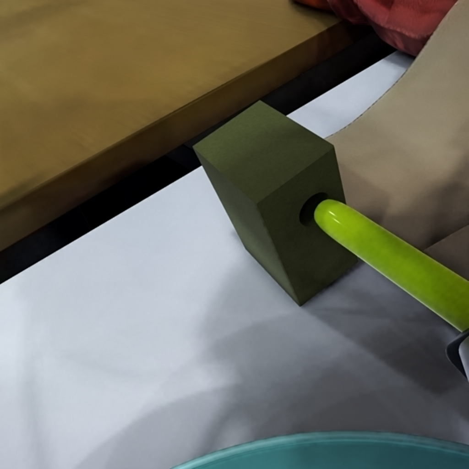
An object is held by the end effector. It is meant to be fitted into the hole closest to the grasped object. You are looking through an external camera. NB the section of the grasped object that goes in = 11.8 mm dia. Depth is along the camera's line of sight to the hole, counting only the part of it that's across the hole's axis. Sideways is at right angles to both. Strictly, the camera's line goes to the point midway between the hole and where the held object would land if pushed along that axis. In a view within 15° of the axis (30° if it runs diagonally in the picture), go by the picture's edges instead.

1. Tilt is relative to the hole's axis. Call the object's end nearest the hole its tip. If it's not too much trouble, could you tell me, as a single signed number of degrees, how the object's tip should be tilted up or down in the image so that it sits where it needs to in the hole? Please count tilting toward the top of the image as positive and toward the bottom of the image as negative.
+3°

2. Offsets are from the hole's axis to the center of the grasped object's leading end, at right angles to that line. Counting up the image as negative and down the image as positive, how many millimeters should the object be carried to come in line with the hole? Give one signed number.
+1.5 mm

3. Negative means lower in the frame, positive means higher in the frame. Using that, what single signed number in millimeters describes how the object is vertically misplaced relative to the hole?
+1.5 mm

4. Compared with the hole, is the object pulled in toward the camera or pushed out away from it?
Pulled in

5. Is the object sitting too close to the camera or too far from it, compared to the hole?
Too close

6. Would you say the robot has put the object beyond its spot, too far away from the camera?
No

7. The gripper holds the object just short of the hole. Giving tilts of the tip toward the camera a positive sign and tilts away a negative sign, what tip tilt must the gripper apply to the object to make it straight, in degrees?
-2°
